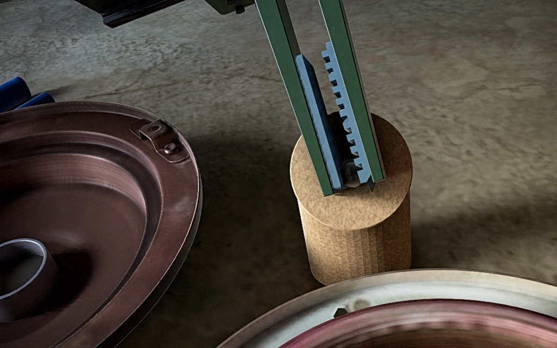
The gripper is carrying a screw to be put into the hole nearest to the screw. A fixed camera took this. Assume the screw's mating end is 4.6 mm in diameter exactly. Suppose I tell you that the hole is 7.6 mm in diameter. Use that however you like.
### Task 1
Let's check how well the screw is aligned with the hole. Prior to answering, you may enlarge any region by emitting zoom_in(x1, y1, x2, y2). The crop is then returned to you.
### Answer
zoom_in(300, 140, 400, 240)
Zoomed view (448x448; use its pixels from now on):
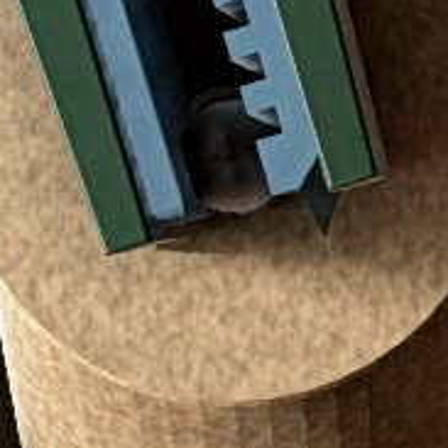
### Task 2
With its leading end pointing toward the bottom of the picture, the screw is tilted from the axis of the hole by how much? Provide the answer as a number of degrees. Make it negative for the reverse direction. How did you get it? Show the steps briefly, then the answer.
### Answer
Leading end at (243, 185)
10 mm back along its center line: (236, 164)
If it were straight, that would be at (243, 173)
The difference has a component of 9.0 px toward the top of the picture
At about 13.17 px/mm, that's 9.0 / 13.17 = 0.7 mm
Its tail end leans asin(0.7 / 10) = 4° that way, so its leading end points toward the bottom of the picture
Answer: 4
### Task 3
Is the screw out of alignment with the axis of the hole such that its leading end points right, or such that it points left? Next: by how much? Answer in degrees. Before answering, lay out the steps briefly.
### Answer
Leading end at (243, 185)
10 mm back along its center line: (236, 164)
If it were straight, that would be at (243, 173)
The difference has a component of 7.2 px left
At about 13.41 px/mm, that's 7.2 / 13.41 = 0.5 mm
Its tail end leans asin(0.5 / 10) = 3° that way, so its leading end points right
Answer: Right, 3 deg
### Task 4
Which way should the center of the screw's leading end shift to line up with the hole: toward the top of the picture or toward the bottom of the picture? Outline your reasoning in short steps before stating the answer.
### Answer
Leading end at (243, 185), hole at (226, 132)
Gap along the axis ≈ 2.8 mm
Pushed straight in, it lands at (244, 188)
Its miss has a component of 56.4 px toward the bottom of the picture
Scale that way ≈ 12.37 px/mm
Offset = 56.4 / 12.37 = 4.6 mm
Answer: Up
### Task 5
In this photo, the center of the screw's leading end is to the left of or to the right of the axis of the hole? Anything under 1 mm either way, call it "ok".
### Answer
Right
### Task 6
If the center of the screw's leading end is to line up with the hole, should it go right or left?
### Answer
Left
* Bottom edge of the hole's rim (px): (227, 180)
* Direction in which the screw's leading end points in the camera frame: [0.18, 0.17, 0.97]
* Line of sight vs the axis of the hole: 6 deg
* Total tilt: 5 deg
